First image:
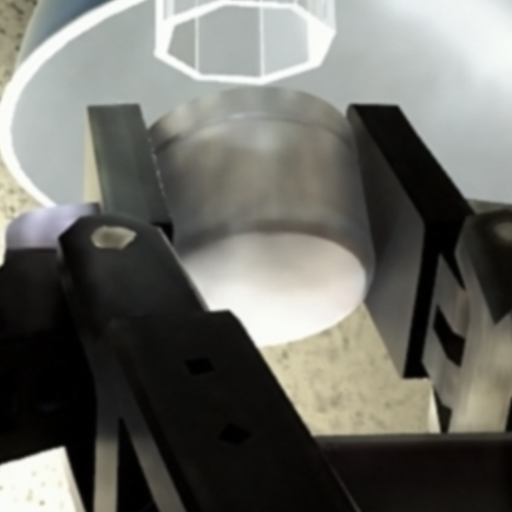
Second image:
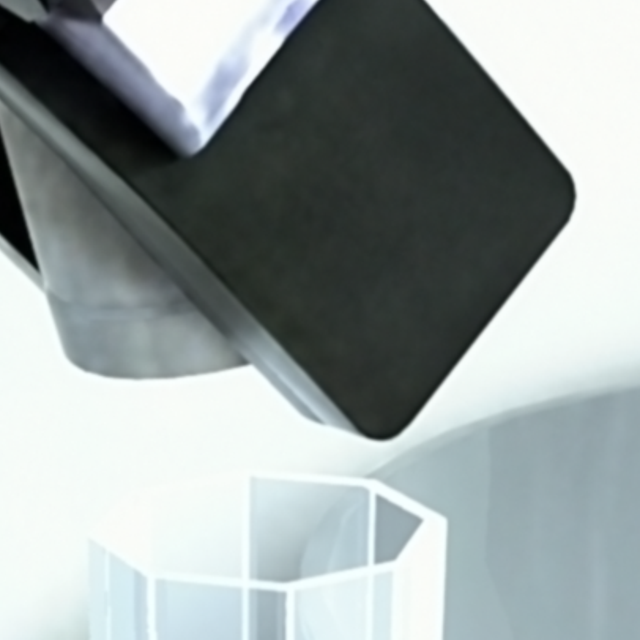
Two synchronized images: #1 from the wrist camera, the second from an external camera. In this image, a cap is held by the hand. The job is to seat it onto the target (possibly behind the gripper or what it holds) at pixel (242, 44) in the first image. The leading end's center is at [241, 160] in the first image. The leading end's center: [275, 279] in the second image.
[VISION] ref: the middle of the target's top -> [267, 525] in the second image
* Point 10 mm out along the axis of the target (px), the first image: [243, 107]
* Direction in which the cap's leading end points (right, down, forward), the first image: [-0.05, -0.78, 0.62]
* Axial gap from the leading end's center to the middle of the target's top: 18.2 mm
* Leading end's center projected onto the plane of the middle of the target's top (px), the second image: [271, 526]
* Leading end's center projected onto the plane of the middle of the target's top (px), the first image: [240, 44]
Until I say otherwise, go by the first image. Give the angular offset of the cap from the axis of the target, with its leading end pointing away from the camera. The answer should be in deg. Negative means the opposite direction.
16
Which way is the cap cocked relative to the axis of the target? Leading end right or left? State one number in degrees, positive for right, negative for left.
-6
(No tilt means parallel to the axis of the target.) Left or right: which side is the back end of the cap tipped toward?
Right
